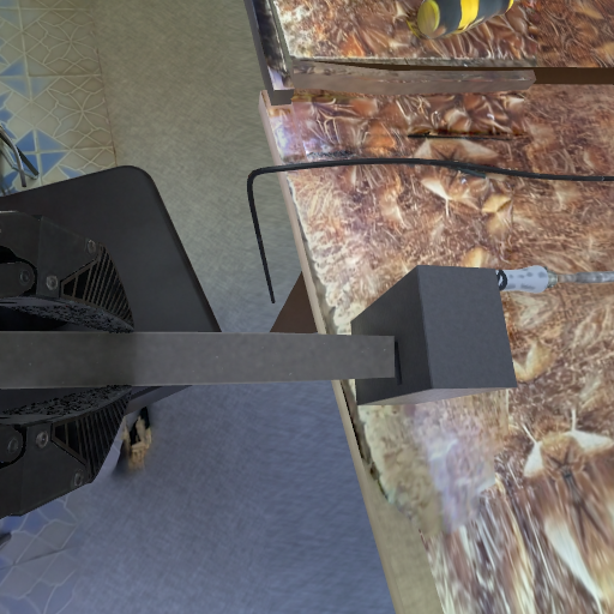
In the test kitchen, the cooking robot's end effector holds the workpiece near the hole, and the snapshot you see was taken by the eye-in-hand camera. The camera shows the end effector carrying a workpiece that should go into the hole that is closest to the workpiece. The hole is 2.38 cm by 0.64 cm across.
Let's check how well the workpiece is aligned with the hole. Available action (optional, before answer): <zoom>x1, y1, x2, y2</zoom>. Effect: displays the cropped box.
<zoom>240, 270, 430, 460</zoom>
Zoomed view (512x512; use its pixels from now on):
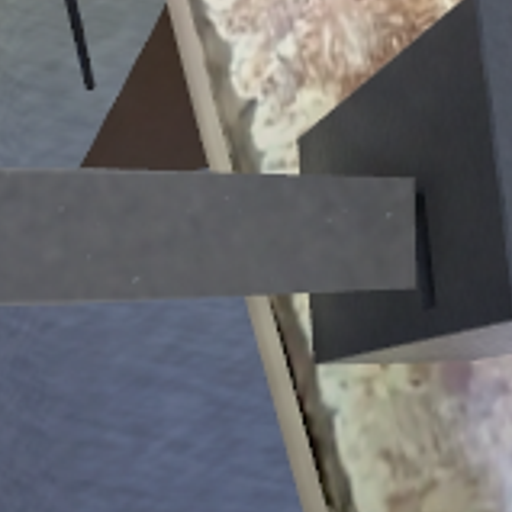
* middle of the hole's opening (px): (423, 248)
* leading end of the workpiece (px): (409, 232)
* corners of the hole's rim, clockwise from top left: (410, 193), (423, 187), (436, 307), (423, 311)
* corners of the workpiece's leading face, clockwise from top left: (403, 178), (413, 177), (416, 288), (406, 286)
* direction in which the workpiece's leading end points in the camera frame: [0.98, 0.01, 0.21]
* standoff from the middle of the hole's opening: 3.1 mm
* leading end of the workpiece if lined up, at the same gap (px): (409, 249)
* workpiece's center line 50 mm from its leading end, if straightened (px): (163, 233)
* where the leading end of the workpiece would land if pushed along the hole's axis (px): (424, 232)
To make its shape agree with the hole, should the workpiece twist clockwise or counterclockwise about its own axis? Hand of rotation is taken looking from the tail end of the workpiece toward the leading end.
counterclockwise
